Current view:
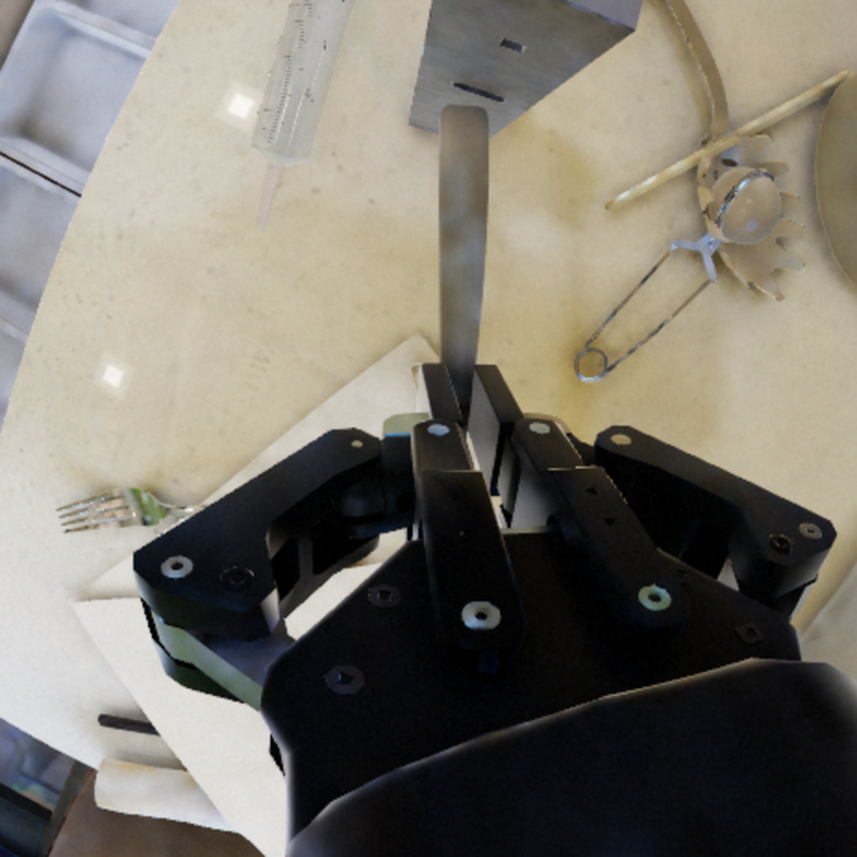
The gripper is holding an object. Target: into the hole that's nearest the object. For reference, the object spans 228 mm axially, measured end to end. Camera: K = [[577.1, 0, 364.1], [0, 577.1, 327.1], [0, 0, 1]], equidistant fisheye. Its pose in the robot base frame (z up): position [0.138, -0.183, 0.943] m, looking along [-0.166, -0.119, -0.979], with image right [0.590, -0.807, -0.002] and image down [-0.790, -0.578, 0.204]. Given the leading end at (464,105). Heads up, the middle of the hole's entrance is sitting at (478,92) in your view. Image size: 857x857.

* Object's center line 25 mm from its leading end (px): (463,187)
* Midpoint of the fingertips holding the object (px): (455,395)
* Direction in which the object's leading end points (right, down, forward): [0.03, -1.00, -0.09]
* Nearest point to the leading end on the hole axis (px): (472,113)
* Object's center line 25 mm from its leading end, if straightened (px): (439,183)
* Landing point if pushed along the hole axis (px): (471,83)
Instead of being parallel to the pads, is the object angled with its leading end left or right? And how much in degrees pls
0°
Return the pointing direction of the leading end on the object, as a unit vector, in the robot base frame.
[0.82, 0.56, -0.12]
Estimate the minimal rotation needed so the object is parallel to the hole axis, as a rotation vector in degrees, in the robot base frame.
[2, -7, -16]
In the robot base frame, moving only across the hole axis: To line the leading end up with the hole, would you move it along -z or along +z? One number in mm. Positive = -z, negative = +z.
7.5
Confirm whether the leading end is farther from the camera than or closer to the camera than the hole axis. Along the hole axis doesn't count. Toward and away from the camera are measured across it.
Closer
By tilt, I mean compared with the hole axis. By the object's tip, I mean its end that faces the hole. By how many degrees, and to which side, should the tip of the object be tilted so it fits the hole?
16° to the right
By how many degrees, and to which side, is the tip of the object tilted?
16° to the left
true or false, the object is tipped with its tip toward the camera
false
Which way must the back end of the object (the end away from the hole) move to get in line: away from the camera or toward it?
Away from the camera
